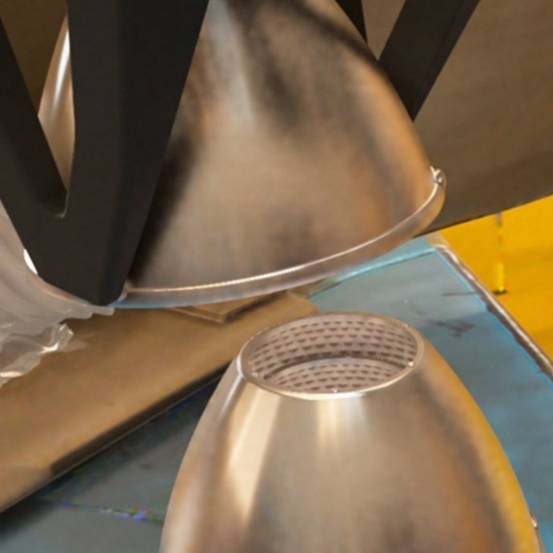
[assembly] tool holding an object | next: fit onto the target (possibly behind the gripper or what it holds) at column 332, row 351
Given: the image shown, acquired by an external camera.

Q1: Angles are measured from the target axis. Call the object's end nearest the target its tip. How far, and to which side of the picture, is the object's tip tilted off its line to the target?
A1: 5.3° to the right
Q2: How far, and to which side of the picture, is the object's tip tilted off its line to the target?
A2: 5.3° to the right
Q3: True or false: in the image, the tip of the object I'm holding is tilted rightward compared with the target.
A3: True
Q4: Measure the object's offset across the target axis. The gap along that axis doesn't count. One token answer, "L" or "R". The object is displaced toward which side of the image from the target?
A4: L
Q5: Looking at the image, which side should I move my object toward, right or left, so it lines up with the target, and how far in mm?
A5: Right, 14.3 mm
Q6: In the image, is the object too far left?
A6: Yes
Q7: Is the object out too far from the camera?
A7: Yes
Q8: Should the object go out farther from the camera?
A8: No
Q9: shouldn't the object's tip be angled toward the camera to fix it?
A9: no
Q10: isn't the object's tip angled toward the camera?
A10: yes
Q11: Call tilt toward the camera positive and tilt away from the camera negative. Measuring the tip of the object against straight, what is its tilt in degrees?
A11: +3.7°
